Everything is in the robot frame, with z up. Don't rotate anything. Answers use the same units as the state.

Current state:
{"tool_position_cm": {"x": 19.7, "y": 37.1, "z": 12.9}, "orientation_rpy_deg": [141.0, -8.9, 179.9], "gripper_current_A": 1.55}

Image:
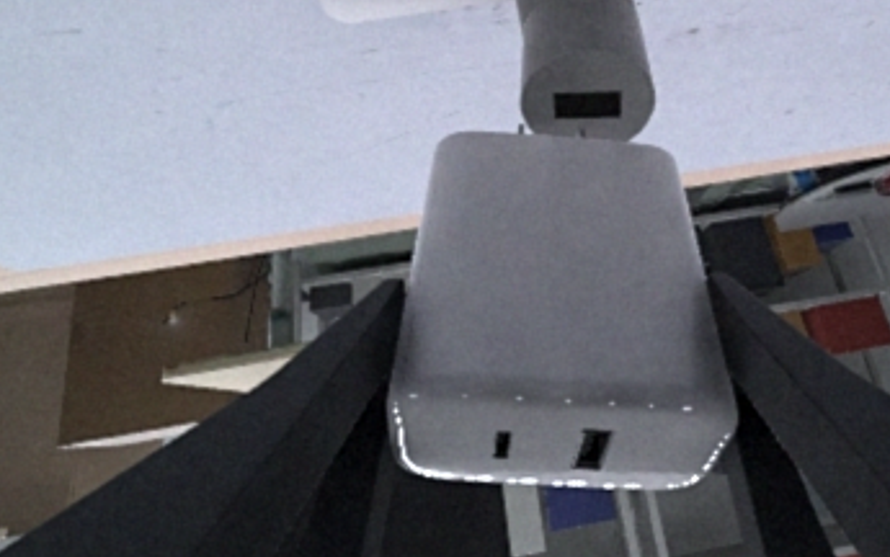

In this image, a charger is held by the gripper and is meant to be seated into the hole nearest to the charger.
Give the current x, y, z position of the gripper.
{"x": 19.7, "y": 37.1, "z": 12.9}
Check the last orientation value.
[141.0, -8.9, 179.9]
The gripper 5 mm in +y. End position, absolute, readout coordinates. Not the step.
{"x": 19.7, "y": 37.6, "z": 12.9}
